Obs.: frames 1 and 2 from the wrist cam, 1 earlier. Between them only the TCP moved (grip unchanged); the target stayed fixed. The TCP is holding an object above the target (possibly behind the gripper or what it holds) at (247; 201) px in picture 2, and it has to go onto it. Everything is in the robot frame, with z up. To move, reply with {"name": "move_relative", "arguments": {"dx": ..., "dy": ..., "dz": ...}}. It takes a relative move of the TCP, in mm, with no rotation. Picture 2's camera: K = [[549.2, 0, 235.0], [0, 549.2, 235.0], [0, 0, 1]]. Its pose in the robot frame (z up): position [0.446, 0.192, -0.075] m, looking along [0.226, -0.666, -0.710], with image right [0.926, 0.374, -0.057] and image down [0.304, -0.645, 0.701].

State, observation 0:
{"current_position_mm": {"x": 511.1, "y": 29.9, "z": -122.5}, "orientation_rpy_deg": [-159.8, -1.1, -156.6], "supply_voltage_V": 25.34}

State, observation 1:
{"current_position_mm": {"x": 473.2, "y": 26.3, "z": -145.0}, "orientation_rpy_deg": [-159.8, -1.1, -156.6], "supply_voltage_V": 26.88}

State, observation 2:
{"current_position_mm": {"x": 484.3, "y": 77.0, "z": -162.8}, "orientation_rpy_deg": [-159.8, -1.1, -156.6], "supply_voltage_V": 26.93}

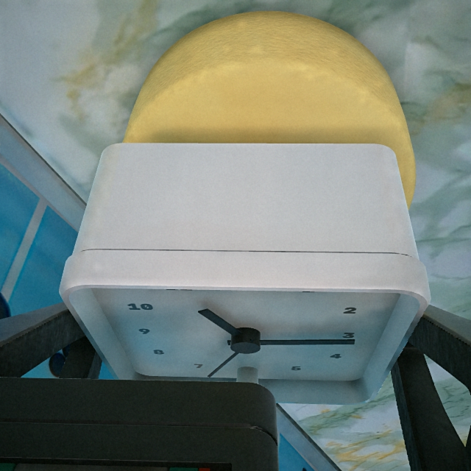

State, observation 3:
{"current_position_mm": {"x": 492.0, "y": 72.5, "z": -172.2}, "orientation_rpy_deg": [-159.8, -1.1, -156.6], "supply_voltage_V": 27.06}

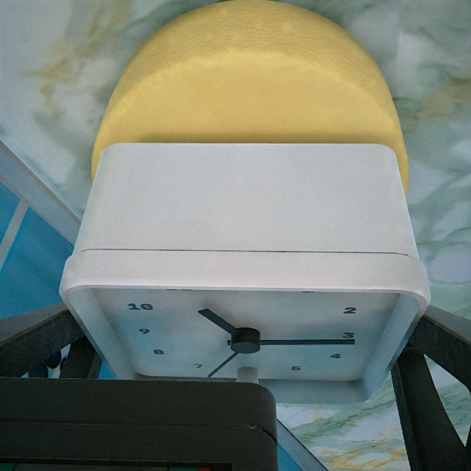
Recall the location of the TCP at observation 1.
{"x": 473.2, "y": 26.3, "z": -145.0}
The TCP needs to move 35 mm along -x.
{"name": "move_relative", "arguments": {"dx": -35.0, "dy": 0.0, "dz": 0.0}}
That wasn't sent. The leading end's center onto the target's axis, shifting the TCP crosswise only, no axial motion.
{"name": "move_relative", "arguments": {"dx": -1.1, "dy": 0.4, "dz": 0.0}}
